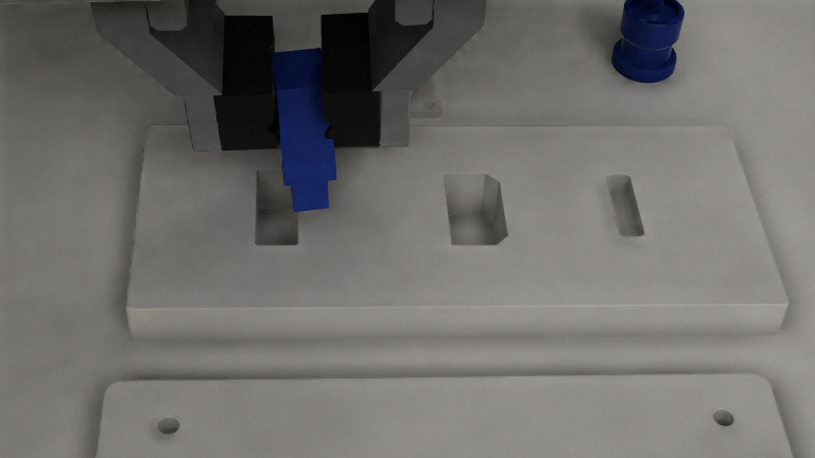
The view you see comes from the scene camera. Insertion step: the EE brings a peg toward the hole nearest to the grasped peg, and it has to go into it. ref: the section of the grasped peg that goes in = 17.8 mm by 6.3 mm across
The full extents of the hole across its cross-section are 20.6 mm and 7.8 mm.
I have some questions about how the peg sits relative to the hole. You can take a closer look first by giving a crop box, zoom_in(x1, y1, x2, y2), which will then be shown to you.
zoom_in(130, 30, 420, 320)
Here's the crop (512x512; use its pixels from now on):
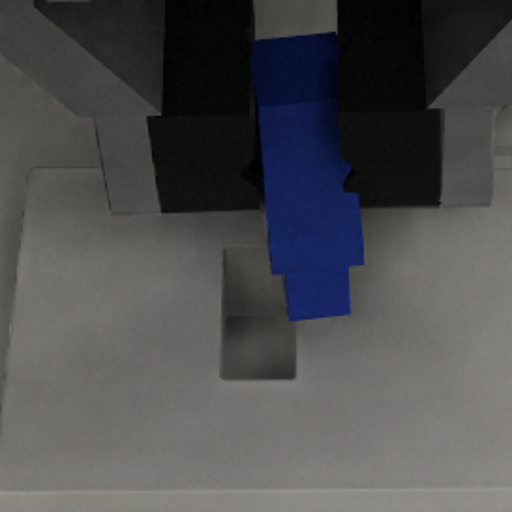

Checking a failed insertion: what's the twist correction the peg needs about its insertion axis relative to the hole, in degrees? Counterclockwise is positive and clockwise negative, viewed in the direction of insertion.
-6.4°

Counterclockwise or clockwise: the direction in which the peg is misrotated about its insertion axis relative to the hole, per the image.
counterclockwise

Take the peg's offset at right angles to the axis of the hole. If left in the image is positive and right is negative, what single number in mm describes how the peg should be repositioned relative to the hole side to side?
+5.3 mm

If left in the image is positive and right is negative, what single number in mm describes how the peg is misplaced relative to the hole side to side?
-5.3 mm

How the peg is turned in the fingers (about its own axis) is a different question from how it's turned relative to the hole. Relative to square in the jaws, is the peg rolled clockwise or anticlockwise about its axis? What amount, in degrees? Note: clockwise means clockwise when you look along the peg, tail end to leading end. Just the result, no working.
Anticlockwise, 6.7°

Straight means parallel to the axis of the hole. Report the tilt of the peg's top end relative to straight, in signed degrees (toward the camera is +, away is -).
+5.7°

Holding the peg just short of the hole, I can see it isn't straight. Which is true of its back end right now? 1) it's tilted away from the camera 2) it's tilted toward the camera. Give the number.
2

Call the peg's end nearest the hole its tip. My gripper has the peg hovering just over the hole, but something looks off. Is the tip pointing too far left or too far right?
Too far right.

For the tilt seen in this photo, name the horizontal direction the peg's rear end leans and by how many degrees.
Left, 2.6°
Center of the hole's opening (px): [258, 310]
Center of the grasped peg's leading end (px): [309, 254]
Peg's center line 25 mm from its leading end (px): [298, 77]
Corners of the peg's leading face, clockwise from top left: [269, 196], [328, 190], [350, 314], [288, 321]
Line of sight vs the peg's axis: 42.7°
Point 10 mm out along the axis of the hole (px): [257, 239]
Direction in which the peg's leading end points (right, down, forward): [-0.01, 0.65, 0.76]
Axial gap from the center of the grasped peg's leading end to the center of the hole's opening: 7.5 mm
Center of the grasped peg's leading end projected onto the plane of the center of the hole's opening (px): [309, 307]
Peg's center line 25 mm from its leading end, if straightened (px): [309, 61]
